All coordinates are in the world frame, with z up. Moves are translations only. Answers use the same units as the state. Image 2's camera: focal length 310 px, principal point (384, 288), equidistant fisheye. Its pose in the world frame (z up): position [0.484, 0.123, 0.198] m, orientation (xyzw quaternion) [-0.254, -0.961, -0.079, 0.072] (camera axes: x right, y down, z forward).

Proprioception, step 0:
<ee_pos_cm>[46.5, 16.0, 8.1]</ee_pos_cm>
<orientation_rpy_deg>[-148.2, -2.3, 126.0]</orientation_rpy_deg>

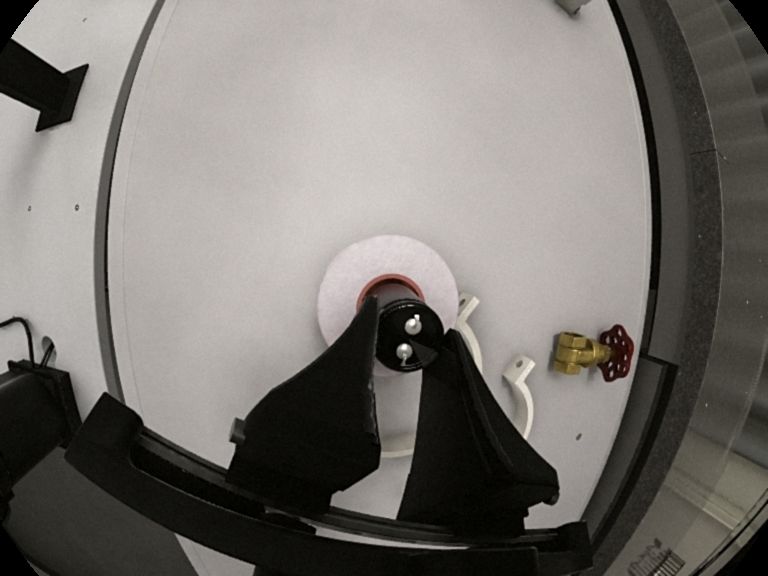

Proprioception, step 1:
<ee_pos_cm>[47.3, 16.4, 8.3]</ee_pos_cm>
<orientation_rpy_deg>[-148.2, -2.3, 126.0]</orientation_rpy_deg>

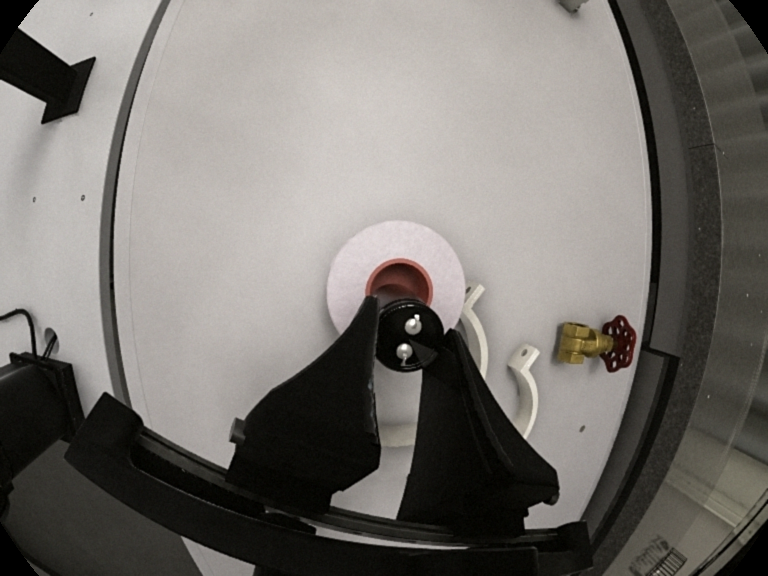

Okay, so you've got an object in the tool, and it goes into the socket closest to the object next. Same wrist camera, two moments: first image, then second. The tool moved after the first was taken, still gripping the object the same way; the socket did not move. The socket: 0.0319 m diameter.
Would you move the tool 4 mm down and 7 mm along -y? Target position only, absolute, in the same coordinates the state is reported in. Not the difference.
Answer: [47.3, 15.7, 7.9]
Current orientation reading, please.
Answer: [-148.2, -2.3, 126.0]
